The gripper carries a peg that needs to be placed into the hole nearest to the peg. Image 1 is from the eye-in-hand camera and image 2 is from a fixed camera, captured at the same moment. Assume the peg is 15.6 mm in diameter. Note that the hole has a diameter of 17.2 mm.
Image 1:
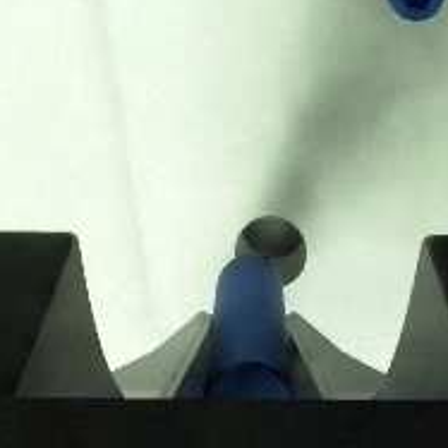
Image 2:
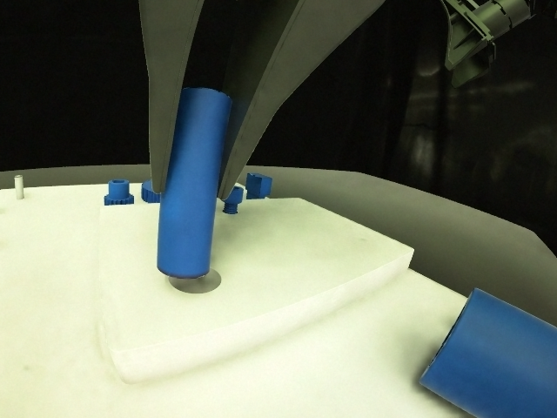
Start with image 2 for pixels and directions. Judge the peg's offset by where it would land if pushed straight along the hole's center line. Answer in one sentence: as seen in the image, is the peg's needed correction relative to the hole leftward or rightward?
Its needed correction is rightward.
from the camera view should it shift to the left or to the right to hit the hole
to the right
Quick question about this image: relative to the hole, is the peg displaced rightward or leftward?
It's displaced leftward.
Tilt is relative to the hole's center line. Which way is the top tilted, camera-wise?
Away from the camera.
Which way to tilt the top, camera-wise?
Toward the camera.
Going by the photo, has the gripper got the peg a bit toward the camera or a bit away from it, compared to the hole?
A bit toward the camera, 6.0 mm.
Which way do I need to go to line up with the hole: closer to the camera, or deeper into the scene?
Deeper into the scene.
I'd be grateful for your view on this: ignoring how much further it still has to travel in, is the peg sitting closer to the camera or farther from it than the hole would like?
closer
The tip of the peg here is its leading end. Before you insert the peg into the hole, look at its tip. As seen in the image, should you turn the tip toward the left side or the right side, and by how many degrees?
The right side, 3 degrees
